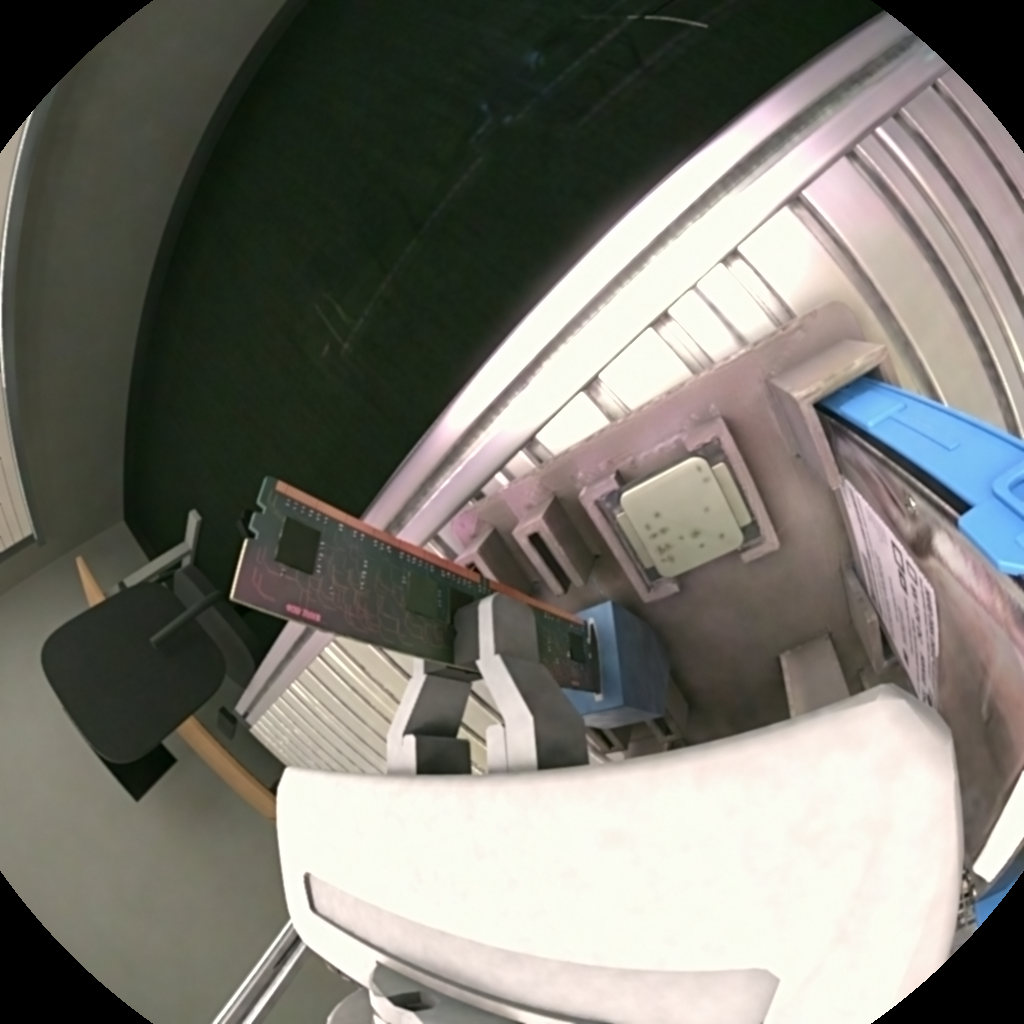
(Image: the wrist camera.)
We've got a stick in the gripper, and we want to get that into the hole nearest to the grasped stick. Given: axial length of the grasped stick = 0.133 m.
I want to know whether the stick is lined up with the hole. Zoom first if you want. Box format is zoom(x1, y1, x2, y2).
zoom(330, 420, 670, 760)
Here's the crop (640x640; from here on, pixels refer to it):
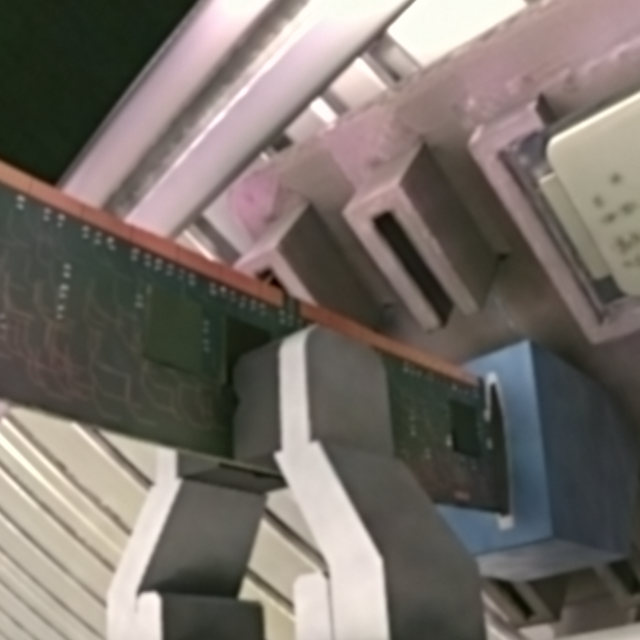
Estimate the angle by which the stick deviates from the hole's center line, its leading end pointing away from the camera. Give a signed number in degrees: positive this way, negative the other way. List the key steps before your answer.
If it were straight, the stick would be seen about 35° from end-on
It's seen about 32° from end-on
Its tail end leans 35 - 32 = 3° towards the camera, so its leading end points away from the camera
=> 3
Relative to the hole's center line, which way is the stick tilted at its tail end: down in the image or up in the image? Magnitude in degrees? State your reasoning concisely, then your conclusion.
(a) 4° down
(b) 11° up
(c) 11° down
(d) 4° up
Leading end at (490,444)
50 mm back along its center line: (337,398)
If it were straight, that would be at (336,376)
The difference has a component of 19.9 px down in the image
At about 5.87 px/mm, that's 19.9 / 5.87 = 3.4 mm
Its tail end leans asin(3.4 / 50) = 4° that way, so its leading end points up in the image
=> a
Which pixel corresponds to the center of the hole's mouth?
(498,448)
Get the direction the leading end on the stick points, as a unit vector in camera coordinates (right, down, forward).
[0.65, 0.40, 0.64]
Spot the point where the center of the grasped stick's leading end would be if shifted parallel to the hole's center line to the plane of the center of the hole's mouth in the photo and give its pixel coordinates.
(498,447)
